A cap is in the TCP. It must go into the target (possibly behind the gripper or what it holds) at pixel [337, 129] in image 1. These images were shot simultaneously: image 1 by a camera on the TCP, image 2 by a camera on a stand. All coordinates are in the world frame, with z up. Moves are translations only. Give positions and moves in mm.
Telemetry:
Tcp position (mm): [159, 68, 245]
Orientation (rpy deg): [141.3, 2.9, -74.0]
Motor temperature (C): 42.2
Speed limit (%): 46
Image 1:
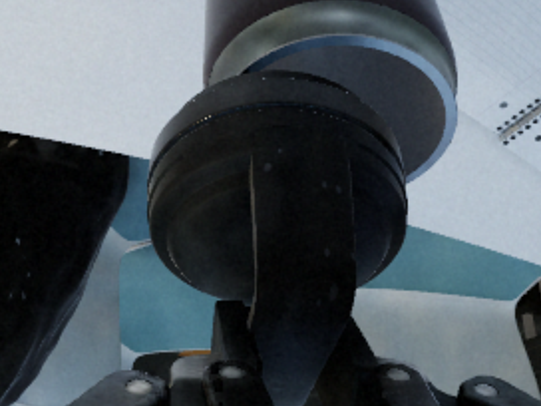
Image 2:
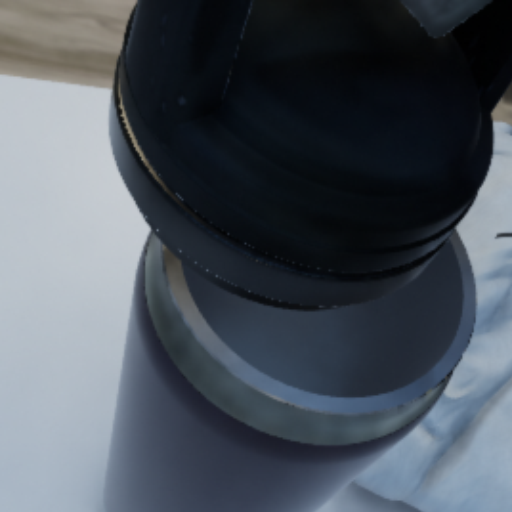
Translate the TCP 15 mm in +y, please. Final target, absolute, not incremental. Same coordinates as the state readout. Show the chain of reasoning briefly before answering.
Now at [159, 68, 245]
Move by [0, 15, 0]
x: 159 + 0 = 159
y: 68 + 15 = 83
z: 245 + 0 = 245
Answer: [159, 83, 245]
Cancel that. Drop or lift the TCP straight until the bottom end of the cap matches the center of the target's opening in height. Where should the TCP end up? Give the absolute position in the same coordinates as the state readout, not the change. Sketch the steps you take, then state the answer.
Now at [159, 68, 245]
Move by [0, 0, -7]
x: 159 + 0 = 159
y: 68 + 0 = 68
z: 245 - 7 = 238
Answer: [159, 68, 238]
